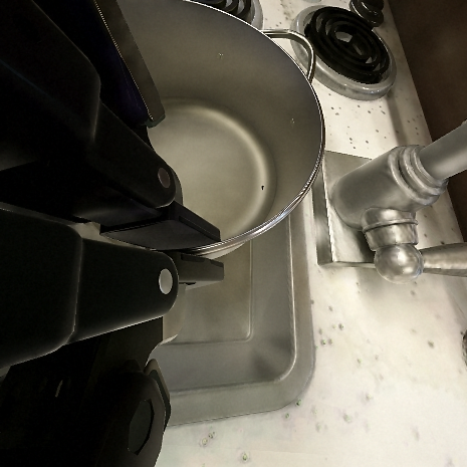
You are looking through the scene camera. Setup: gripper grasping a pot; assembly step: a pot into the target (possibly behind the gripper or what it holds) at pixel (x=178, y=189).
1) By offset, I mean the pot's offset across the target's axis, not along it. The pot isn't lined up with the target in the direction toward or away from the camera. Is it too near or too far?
Too far
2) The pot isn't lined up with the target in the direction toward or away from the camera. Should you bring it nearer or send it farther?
Nearer
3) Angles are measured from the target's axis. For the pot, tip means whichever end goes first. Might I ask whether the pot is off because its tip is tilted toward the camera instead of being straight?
Yes
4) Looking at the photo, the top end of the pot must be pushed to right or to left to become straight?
right
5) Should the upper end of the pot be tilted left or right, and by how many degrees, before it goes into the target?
Right, 4 degrees
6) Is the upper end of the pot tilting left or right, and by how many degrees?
Left, 4 degrees
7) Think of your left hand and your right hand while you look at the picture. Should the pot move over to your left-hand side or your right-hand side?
It should move over to the left-hand side.
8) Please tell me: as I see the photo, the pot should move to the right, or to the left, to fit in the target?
To the left
